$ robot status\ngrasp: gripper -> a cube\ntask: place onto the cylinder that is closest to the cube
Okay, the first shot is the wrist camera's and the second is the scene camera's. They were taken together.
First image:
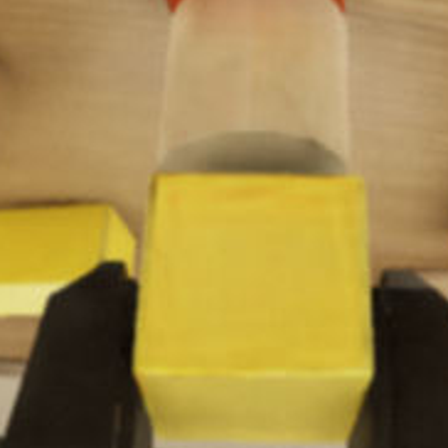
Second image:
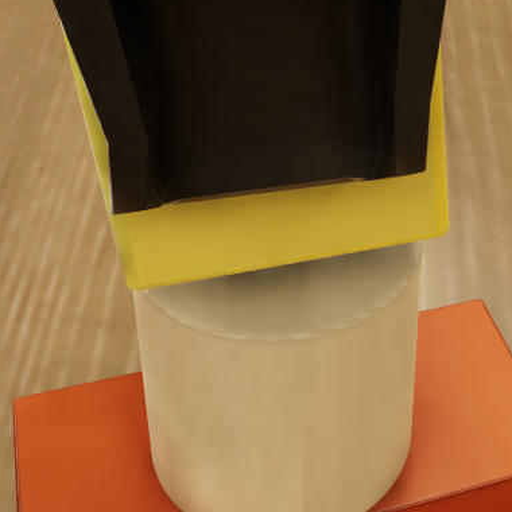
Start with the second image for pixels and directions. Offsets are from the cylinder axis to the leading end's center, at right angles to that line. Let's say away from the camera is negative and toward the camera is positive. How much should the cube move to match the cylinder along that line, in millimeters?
+0.7 mm
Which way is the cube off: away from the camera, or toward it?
away
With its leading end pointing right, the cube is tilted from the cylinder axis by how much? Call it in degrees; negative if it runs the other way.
6
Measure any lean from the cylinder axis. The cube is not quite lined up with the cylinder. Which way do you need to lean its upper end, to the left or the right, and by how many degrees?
To the right, 6°
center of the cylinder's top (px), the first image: [253, 181]
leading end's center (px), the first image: [256, 226]
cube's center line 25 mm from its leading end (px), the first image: [253, 384]
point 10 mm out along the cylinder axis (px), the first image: [251, 241]
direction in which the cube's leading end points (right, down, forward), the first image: [0.03, -0.87, 0.49]
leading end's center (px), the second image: [278, 172]
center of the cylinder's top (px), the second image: [278, 234]
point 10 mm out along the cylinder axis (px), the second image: [276, 155]
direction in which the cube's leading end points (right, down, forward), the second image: [0.03, 0.84, 0.54]
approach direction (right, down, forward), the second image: [-0.07, 0.84, 0.53]
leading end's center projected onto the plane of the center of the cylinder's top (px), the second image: [279, 230]
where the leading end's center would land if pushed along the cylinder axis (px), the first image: [257, 182]
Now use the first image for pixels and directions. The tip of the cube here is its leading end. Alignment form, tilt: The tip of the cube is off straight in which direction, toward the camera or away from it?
The tip is off straight by 6° away from the camera.
